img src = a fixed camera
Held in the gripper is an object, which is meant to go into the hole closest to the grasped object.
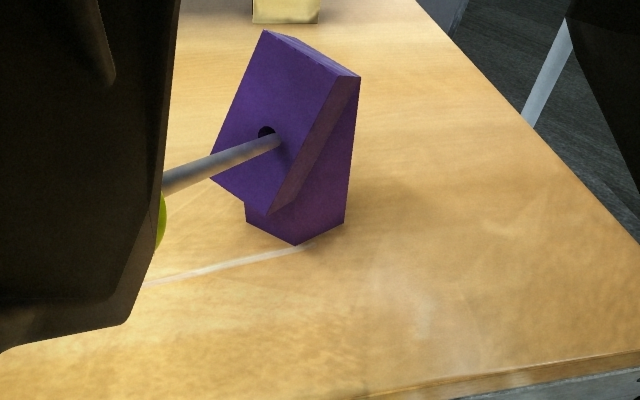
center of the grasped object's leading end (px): (275, 139)
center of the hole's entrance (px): (267, 137)
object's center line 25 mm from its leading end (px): (247, 151)
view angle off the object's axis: 20°
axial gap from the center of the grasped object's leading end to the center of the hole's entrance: 1.6 mm
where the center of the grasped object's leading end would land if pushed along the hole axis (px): (277, 139)
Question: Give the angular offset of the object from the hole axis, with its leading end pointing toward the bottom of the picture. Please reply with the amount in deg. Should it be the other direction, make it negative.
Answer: -3
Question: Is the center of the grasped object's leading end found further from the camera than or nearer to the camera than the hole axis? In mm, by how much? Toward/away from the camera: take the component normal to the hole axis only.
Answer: 3.8 mm nearer
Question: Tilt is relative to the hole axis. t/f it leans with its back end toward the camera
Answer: true
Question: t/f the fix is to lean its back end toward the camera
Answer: false
